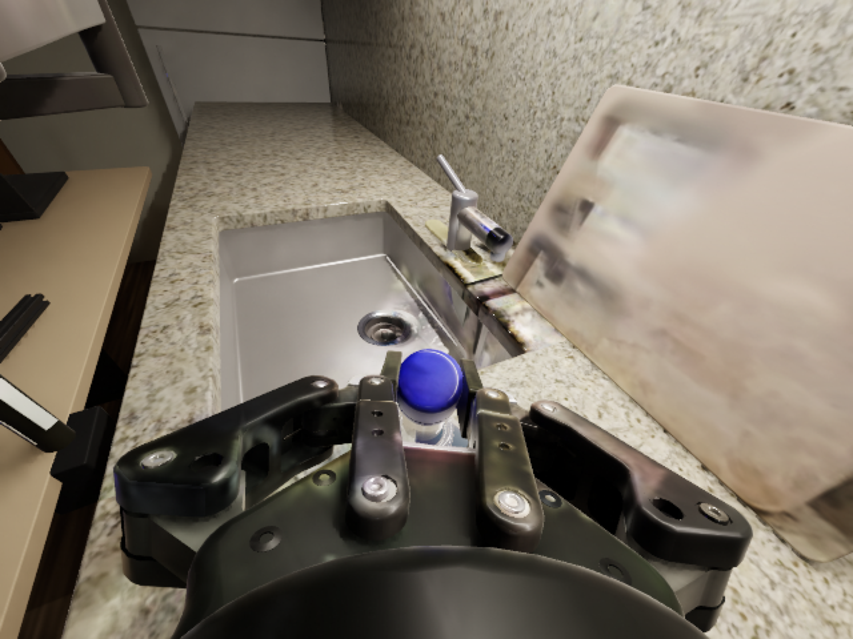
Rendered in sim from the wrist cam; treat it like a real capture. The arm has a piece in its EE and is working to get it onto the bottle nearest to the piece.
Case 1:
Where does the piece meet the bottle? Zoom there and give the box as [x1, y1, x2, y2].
[350, 350, 490, 490]
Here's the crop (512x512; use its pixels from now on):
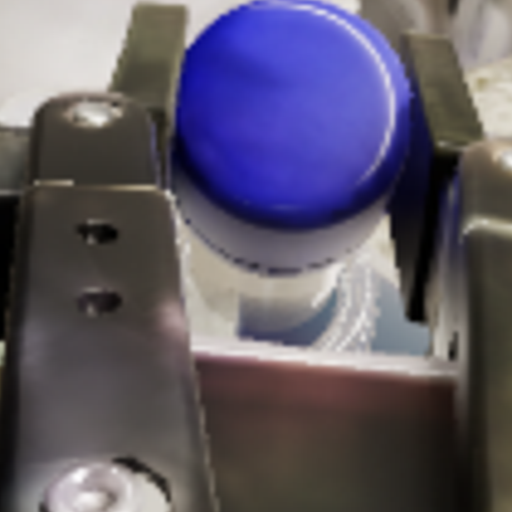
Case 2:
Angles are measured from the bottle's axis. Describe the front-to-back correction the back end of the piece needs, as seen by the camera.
Leaning away from the camera
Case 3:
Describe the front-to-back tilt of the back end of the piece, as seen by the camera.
Leaning toward the camera
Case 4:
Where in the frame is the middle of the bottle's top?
[271, 199]
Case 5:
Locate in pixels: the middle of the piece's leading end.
[281, 163]
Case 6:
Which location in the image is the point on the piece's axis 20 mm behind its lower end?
[290, 109]
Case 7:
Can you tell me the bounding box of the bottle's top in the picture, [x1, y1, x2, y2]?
[179, 124, 363, 282]
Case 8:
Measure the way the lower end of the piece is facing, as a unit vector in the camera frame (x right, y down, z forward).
[-0.06, 0.52, 0.85]
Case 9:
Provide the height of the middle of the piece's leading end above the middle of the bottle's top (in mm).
6.0 mm
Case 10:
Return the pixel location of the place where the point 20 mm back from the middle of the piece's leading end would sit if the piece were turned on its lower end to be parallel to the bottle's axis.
[292, 67]
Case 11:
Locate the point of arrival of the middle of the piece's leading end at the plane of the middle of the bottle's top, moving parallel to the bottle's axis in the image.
[277, 188]
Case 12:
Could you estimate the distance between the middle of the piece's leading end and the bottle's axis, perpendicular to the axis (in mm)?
1.9 mm
